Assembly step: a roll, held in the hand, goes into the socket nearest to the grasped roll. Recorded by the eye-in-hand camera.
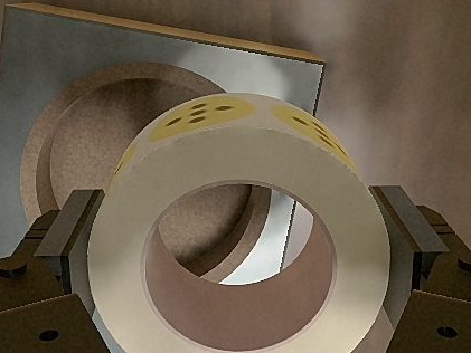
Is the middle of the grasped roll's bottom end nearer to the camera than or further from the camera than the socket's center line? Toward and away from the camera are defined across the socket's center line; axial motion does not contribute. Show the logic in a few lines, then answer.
Leading end at (235, 215), socket at (145, 187)
Gap along the axis ≈ 37.4 mm
Pushed straight in, it lands at (233, 172)
Its miss has a component of 30.0 px nearer to the camera
Scale that way ≈ 3.12 px/mm
Offset = 30.0 / 3.12 = 9.6 mm
Final answer: nearer
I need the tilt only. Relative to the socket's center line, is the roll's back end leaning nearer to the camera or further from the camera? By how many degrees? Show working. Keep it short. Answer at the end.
If it were straight, the roll would be seen about 20° from end-on
It's seen about 25° from end-on
Its back end leans 25 - 20 = 5° further from the camera, so its leading end points nearer to the camera
Final answer: 5° further
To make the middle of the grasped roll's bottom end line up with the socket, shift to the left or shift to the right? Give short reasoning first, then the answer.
Leading end at (235, 215), socket at (145, 187)
Gap along the axis ≈ 37.4 mm
Pushed straight in, it lands at (233, 172)
Its miss has a component of 83.7 px to the right
Scale that way ≈ 3.25 px/mm
Offset = 83.7 / 3.25 = 25.8 mm
Final answer: left
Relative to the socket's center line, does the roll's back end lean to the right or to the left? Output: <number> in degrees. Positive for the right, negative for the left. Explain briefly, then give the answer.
Leading end at (235, 215)
20 mm back along its center line: (237, 253)
If it were straight, that would be at (236, 246)
The difference has a component of 2.3 px to the right
At about 4.56 px/mm, that's 2.3 / 4.56 = 0.5 mm
Its back end leans asin(0.5 / 20) = 1° that way, so its leading end points to the left
Final answer: 1
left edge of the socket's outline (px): (36, 167)
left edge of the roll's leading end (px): (109, 193)
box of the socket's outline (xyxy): [36, 78, 255, 288]
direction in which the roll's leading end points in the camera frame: [0.01, -0.28, 0.96]
